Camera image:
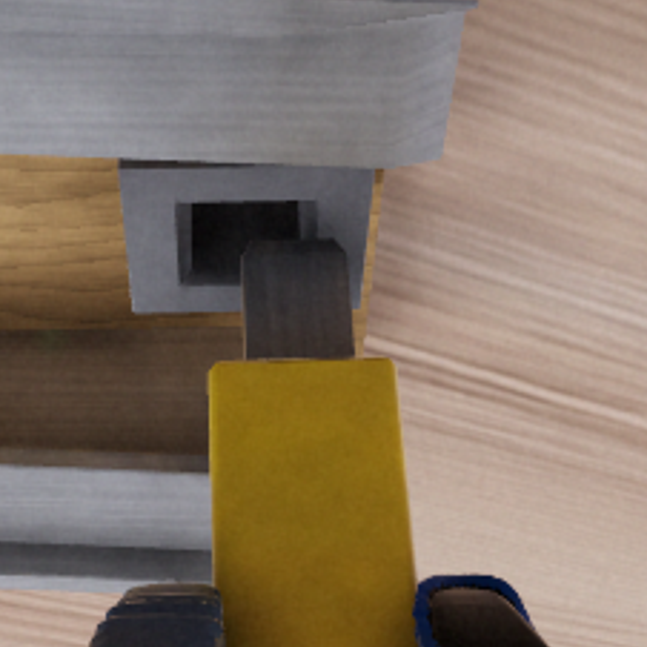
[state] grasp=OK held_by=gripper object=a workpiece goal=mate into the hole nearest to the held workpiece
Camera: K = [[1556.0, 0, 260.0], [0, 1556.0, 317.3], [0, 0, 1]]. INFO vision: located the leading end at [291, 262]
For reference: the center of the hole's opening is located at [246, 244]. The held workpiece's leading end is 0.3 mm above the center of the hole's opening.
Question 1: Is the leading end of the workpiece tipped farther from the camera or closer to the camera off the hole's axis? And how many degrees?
Closer, 1°

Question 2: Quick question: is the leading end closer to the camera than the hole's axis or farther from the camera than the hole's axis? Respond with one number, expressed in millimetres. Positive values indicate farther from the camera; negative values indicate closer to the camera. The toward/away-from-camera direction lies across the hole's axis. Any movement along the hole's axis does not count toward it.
3

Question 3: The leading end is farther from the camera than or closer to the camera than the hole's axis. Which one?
Farther

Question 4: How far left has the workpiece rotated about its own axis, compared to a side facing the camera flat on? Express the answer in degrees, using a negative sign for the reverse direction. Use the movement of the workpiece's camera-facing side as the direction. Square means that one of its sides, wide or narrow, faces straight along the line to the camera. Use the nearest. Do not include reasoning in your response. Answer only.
-3

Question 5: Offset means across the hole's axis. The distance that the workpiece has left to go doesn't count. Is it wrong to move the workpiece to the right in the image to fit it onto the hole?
Yes

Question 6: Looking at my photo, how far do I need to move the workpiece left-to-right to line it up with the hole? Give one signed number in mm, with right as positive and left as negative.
-5 mm

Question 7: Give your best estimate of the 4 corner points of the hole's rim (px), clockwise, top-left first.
[179, 205], [314, 203], [309, 281], [183, 283]

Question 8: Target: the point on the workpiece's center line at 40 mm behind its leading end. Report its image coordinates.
[310, 579]

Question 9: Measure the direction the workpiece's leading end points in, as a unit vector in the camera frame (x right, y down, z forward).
[-0.04, -0.84, 0.54]

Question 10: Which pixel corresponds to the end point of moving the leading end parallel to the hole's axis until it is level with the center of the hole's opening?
[291, 260]

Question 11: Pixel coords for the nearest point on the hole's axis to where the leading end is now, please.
[246, 246]
